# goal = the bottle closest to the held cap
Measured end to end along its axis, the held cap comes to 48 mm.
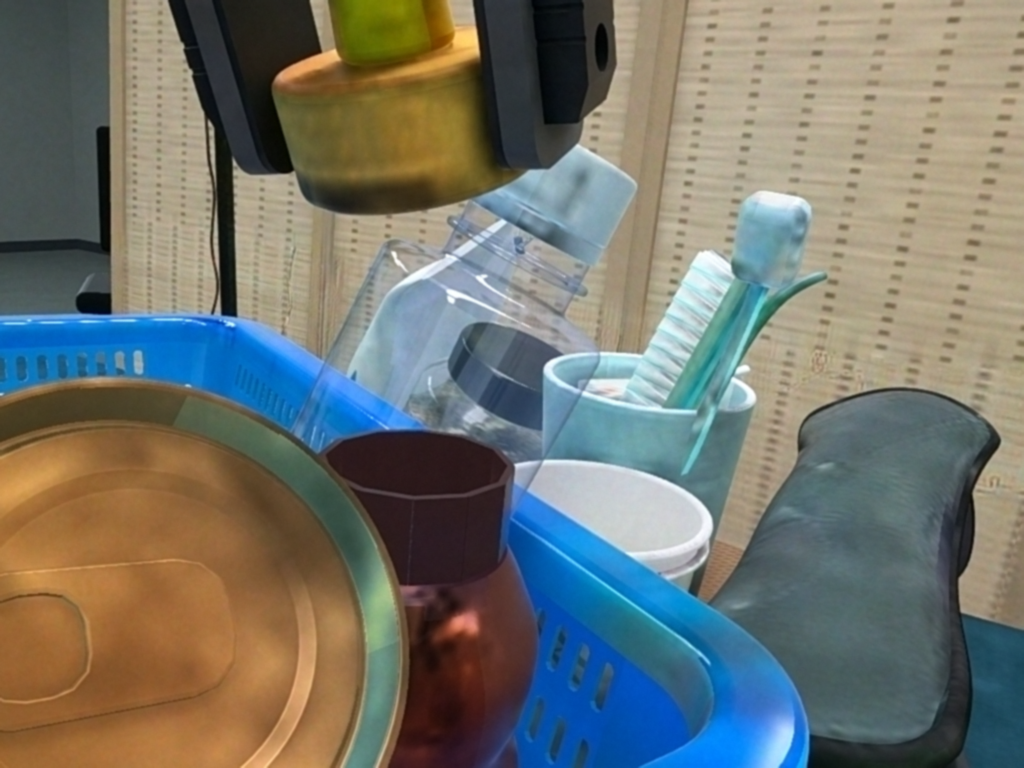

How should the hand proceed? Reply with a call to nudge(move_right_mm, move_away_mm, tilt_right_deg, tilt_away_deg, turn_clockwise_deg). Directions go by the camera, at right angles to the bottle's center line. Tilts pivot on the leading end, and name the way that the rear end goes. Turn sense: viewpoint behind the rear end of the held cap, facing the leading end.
nudge(2.1, -4.0, 15, 16, 0)
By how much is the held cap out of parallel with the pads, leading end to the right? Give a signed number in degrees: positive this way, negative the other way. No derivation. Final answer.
0
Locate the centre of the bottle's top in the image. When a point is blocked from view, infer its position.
(417,459)
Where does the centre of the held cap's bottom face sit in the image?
(423,172)
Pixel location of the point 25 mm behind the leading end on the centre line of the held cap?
(390,13)
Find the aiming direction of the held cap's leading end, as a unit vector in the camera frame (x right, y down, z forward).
[0.15, 0.84, 0.53]
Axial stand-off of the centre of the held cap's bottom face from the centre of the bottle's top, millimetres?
50 mm
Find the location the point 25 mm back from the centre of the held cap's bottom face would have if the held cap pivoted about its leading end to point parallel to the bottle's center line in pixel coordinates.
(433,12)
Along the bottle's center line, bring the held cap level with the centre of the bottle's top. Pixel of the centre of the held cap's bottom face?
(406,451)
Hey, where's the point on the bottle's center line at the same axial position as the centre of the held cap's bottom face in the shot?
(436,174)
